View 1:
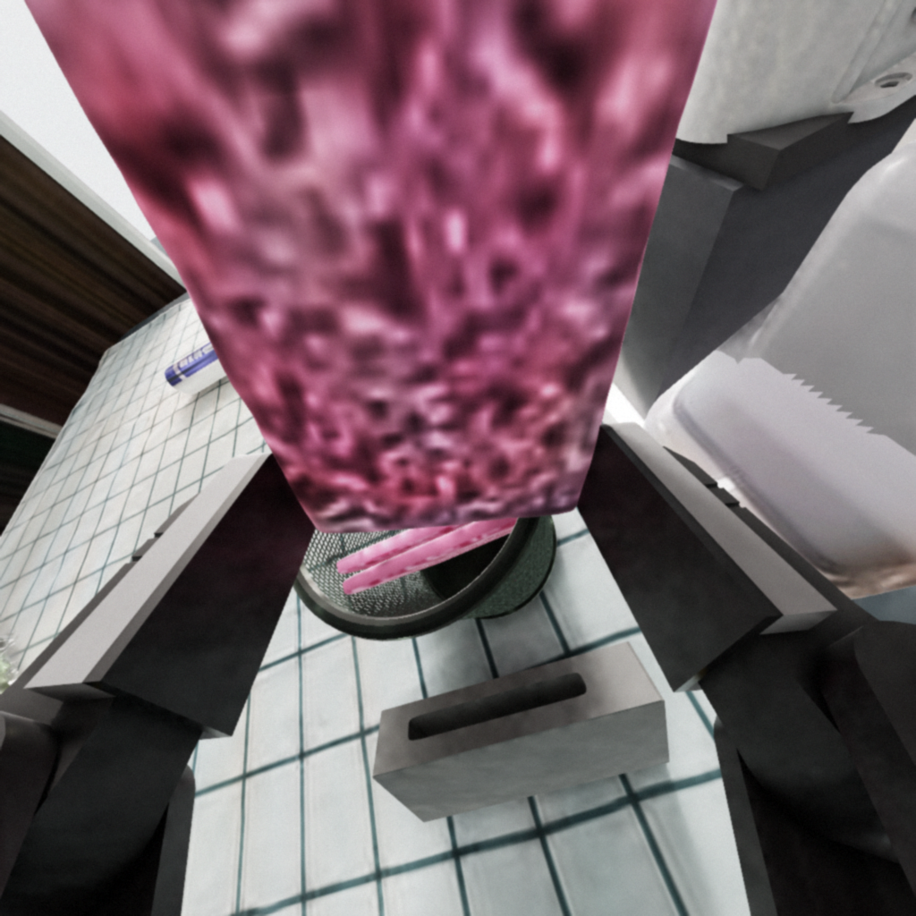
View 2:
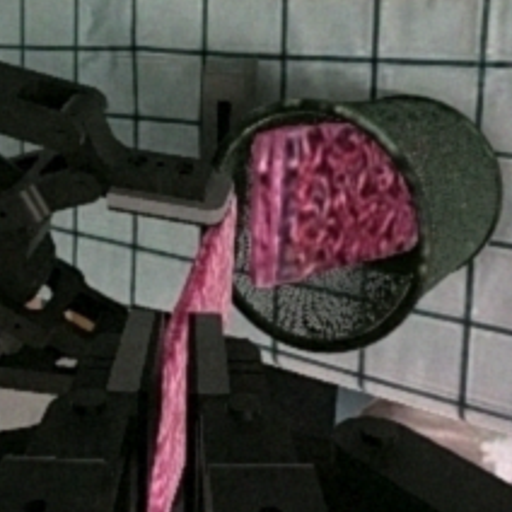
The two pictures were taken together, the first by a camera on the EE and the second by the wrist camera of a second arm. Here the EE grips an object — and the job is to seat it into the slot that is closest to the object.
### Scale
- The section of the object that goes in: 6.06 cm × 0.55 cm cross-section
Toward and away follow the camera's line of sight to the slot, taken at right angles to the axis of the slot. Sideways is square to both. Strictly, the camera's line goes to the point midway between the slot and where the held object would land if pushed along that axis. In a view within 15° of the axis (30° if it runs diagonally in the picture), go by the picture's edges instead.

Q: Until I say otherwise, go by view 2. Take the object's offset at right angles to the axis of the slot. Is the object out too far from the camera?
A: Yes

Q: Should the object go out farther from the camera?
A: No

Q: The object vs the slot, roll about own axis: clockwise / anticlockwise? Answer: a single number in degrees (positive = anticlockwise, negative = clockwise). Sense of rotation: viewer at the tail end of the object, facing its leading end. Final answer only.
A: -2.7

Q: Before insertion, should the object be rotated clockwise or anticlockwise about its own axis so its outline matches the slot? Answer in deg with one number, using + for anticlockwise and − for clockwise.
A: 2.7

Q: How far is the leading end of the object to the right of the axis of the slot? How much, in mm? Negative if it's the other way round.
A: 3.1

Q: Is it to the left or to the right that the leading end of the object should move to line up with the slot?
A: Left

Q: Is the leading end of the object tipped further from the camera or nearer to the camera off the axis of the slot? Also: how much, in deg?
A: 14.8° nearer

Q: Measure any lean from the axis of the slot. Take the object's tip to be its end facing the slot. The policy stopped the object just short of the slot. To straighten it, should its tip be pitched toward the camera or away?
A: Its tip should be pitched away from the camera.

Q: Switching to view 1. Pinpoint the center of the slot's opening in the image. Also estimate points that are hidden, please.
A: (493, 706)

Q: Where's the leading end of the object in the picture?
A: (449, 520)

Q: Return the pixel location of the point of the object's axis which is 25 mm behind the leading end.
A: (437, 428)

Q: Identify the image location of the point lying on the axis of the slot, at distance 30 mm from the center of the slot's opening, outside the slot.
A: (464, 655)

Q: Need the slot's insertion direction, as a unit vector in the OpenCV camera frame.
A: [0.33, 0.85, 0.42]

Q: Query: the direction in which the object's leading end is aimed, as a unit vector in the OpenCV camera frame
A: [0.07, 0.80, 0.60]

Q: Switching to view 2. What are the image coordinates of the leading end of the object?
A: (227, 258)

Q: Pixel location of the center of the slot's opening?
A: (222, 167)

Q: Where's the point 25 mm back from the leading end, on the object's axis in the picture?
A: (210, 303)

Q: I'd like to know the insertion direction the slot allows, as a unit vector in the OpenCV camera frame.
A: [0.05, -0.25, 0.97]

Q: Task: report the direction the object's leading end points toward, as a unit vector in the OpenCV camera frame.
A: [0.25, -0.47, 0.84]

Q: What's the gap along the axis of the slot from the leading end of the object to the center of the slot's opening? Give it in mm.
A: 74.6 mm

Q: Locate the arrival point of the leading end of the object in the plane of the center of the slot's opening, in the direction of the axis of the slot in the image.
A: (228, 192)

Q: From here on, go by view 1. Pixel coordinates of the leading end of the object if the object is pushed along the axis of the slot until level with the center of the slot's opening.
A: (525, 686)

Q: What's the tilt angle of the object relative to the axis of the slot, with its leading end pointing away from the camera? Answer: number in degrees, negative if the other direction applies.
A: 16.2
